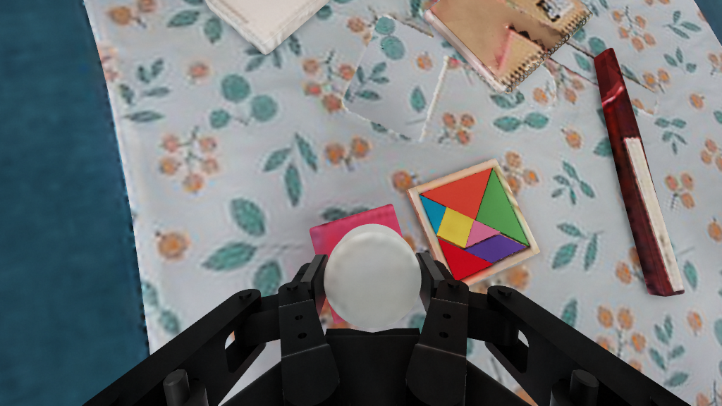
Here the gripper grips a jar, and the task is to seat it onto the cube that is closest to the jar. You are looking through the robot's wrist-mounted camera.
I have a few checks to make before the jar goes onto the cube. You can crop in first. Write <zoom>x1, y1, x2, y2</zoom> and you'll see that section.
<zoom>250, 130, 490, 370</zoom>
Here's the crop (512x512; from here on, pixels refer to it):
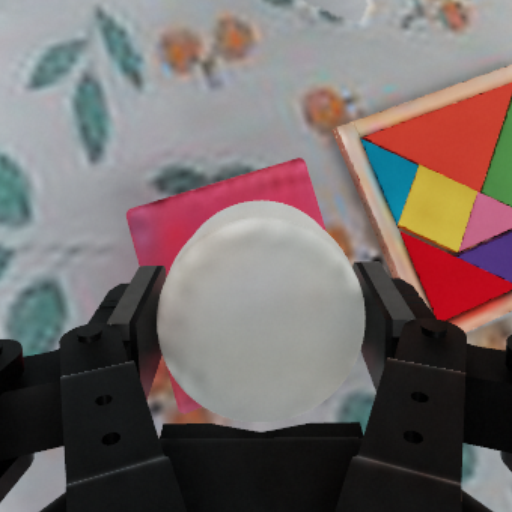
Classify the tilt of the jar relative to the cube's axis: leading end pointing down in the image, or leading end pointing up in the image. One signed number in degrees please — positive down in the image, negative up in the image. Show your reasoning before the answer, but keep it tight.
Leading end at (258, 281)
30 mm back along its center line: (258, 326)
If it were straight, that would be at (279, 285)
The difference has a component of 41.8 px down in the image
At about 4.04 px/mm, that's 41.8 / 4.04 = 10.3 mm
Its tail end leans asin(10.3 / 30) = 20° that way, so its leading end points up in the image
Final answer: -20
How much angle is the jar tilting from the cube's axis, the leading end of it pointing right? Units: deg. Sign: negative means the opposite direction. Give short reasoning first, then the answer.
Leading end at (258, 281)
30 mm back along its center line: (258, 326)
If it were straight, that would be at (279, 285)
The difference has a component of 20.1 px left
At about 3.84 px/mm, that's 20.1 / 3.84 = 5.2 mm
Its tail end leans asin(5.2 / 30) = 10° that way, so its leading end points right
Final answer: 10
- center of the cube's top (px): (245, 277)
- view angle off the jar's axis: 22°
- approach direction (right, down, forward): [-0.14, 0.19, 0.97]
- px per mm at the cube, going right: 2.8
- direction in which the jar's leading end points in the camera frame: [0.04, -0.16, 0.99]
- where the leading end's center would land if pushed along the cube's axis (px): (246, 278)
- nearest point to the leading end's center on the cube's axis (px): (257, 280)
